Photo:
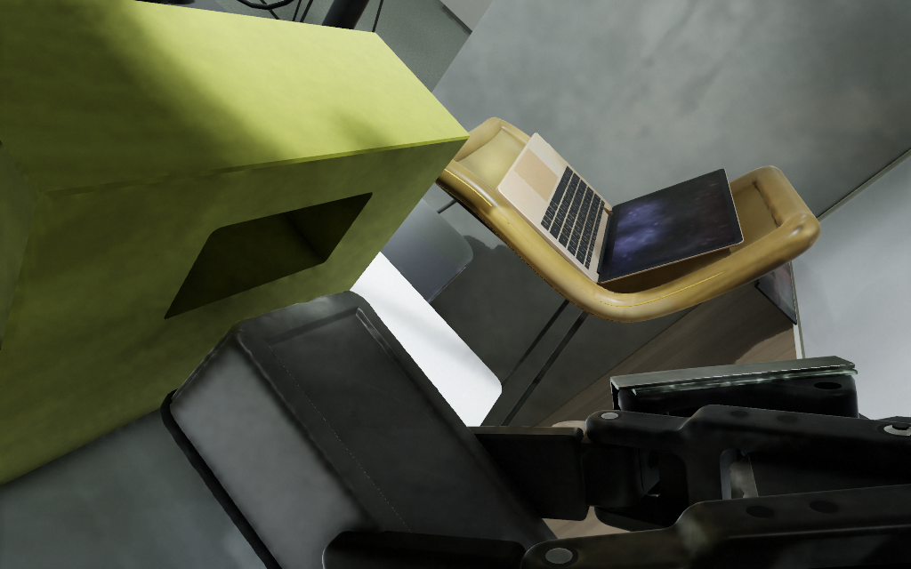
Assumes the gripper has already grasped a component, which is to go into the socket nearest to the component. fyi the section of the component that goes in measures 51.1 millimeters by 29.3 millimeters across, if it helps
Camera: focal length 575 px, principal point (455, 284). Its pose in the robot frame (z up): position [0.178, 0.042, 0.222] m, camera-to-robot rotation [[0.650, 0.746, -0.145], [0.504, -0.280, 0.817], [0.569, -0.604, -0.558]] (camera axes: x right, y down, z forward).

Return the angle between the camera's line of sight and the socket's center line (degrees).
68°
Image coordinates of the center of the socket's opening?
(279, 249)
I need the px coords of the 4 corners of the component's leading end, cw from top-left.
(226, 317), (347, 284), (288, 347), (157, 398)
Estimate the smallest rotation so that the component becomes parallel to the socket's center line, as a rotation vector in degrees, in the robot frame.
[0, -1, 0]
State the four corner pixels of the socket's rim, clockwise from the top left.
(208, 229), (375, 190), (324, 262), (162, 320)
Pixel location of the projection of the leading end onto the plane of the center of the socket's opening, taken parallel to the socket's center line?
(232, 297)
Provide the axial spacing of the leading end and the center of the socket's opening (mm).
12 mm
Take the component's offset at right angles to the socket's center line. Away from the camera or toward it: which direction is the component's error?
Away from the camera.
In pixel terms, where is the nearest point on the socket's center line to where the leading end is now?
(310, 288)
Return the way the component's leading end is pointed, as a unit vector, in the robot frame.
[-1.00, 0.00, 0.02]
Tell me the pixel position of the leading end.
(262, 335)
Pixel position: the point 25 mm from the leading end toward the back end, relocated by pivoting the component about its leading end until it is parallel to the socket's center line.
(325, 415)
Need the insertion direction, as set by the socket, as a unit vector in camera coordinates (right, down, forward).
[-0.65, -0.75, 0.15]
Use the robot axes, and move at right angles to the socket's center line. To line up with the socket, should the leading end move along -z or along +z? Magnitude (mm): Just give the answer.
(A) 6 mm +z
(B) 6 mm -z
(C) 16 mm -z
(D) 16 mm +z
D
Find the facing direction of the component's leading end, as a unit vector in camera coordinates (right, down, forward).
[-0.64, -0.76, 0.13]
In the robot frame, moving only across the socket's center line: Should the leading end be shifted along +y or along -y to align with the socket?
+y
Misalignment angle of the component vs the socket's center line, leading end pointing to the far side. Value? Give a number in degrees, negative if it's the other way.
-1
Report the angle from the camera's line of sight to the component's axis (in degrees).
75°
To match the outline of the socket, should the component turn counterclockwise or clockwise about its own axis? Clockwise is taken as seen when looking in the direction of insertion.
counterclockwise
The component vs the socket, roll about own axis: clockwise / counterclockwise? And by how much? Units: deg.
clockwise, 12°
